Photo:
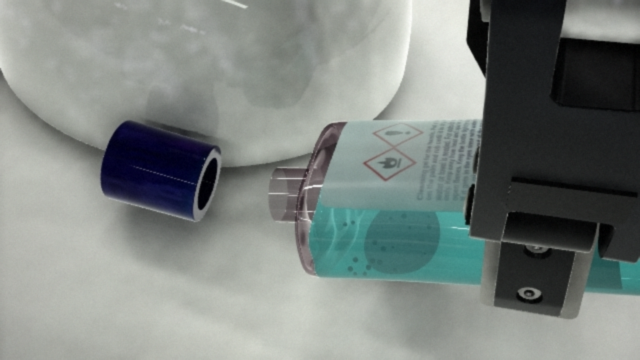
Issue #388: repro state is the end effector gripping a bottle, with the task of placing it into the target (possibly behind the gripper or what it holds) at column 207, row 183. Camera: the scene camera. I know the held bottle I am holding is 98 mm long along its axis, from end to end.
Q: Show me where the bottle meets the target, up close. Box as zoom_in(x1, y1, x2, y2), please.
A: zoom_in(140, 0, 500, 360)
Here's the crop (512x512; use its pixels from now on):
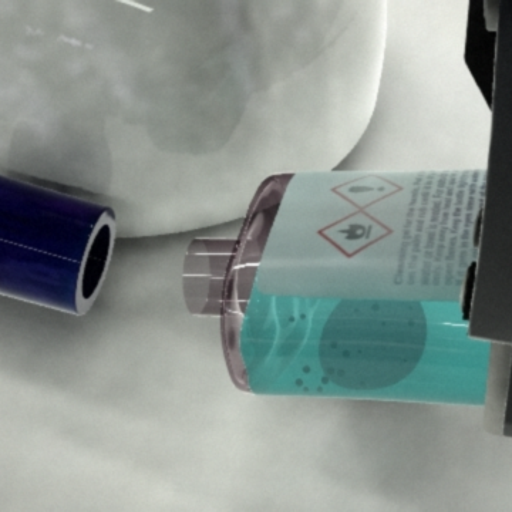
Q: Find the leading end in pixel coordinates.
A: (196, 276)
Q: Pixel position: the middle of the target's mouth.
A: (95, 261)
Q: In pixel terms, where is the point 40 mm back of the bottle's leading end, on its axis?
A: (403, 282)
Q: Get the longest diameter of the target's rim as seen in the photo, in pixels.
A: 77 px
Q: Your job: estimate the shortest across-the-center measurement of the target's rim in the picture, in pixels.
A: 19 px
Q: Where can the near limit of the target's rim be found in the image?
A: (85, 259)
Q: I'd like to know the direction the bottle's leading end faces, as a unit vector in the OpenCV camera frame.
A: [-0.95, -0.02, 0.30]
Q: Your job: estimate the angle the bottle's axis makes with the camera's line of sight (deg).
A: 70 deg
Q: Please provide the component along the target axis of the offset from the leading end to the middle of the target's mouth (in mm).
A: 20 mm
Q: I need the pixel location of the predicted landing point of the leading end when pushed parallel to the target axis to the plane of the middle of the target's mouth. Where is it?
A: (96, 250)
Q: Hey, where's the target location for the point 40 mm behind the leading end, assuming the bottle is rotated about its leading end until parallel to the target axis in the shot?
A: (399, 329)
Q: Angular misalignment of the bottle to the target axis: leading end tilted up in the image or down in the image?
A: Down
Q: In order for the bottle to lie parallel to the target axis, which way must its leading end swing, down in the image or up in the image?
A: Up
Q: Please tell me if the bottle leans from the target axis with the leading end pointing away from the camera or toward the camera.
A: Away
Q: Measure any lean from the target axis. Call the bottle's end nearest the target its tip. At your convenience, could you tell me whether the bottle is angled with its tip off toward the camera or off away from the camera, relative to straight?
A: Away
